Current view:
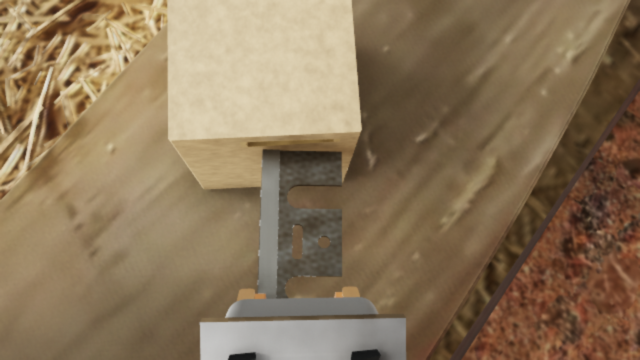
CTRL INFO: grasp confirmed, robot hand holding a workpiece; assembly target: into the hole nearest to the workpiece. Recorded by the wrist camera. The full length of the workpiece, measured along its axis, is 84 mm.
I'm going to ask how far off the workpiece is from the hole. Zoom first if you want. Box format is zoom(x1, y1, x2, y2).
zoom(230, 120, 430, 320)
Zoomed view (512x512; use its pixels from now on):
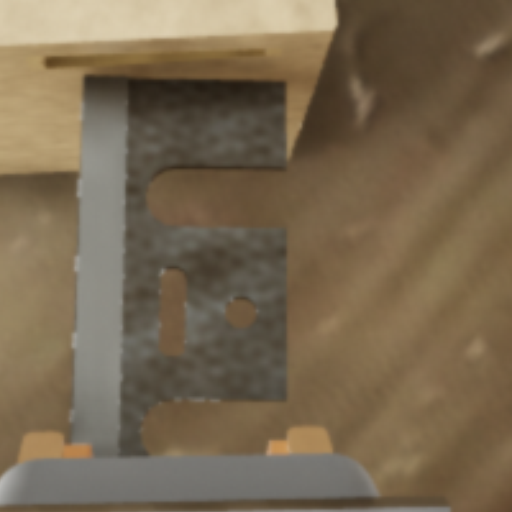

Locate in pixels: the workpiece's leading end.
(184, 80)

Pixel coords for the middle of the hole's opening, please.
(154, 57)

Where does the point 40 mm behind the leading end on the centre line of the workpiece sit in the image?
(179, 413)

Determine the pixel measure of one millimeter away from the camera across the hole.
2.4

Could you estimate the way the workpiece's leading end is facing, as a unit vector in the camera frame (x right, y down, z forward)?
[0.01, -0.96, 0.27]

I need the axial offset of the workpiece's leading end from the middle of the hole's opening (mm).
2.4 mm

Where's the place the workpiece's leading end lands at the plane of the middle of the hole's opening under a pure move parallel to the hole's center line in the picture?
(183, 61)

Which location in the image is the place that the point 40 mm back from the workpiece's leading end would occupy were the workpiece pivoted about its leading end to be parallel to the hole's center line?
(202, 413)

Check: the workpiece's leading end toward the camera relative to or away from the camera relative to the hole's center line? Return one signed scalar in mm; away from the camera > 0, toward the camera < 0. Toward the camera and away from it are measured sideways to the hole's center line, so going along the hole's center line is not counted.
2.1

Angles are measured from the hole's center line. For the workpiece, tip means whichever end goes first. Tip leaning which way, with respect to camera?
Away from the camera.

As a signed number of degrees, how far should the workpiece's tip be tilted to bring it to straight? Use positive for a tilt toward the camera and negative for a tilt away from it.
+3°

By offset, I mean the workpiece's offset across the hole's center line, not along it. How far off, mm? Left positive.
-3.4 mm

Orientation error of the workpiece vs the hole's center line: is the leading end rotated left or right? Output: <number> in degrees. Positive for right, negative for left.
4
